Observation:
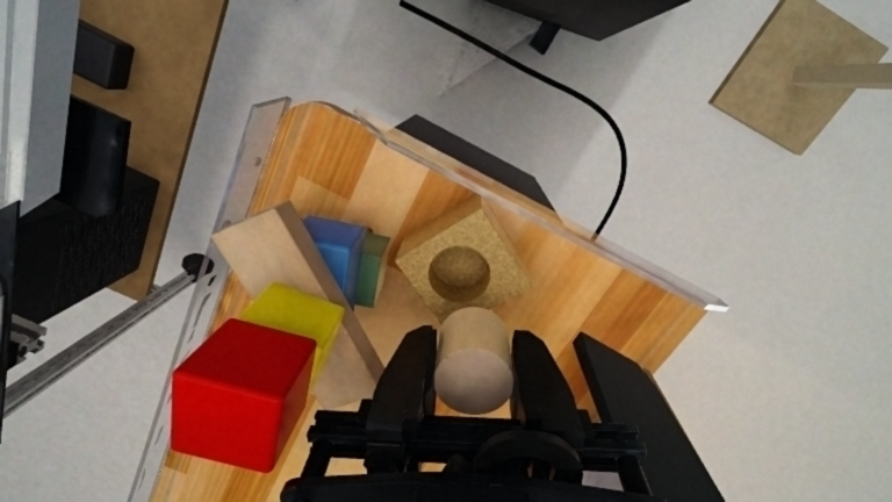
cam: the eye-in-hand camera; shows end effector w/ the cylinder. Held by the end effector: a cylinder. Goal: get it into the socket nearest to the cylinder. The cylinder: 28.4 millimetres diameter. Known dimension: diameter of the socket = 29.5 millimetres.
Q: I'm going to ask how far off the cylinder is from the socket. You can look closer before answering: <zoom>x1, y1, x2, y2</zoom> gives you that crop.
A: <zoom>340, 190, 570, 420</zoom>
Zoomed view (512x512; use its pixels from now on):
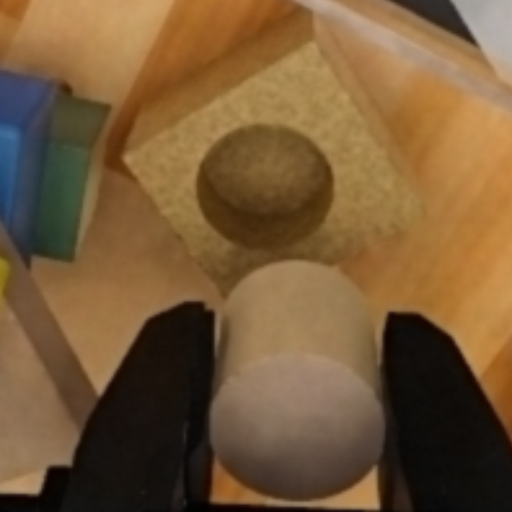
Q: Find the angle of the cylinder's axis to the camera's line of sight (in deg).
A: 32.8
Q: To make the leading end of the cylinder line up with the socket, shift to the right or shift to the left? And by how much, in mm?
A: 7.0 mm left
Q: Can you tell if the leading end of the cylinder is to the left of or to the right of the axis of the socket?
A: right
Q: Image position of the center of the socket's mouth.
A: (264, 188)
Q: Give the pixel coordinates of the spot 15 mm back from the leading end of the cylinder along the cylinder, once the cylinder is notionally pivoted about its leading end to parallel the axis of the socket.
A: (297, 375)
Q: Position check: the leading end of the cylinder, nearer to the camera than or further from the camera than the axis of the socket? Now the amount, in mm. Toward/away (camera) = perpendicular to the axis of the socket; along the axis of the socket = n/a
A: 13.8 mm further
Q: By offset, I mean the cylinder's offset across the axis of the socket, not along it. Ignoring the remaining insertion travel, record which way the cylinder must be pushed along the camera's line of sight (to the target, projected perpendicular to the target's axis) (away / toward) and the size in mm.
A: Toward, 13.8 mm
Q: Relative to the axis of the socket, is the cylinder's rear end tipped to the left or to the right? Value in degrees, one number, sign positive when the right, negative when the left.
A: -0.4
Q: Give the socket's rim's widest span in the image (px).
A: 138
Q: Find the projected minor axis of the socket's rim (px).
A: 126
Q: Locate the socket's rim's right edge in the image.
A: (334, 190)
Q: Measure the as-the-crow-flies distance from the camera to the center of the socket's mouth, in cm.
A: 20.2 cm
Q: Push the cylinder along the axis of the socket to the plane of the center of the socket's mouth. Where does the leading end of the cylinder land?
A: (296, 247)
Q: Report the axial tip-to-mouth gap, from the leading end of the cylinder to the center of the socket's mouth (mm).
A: 31.2
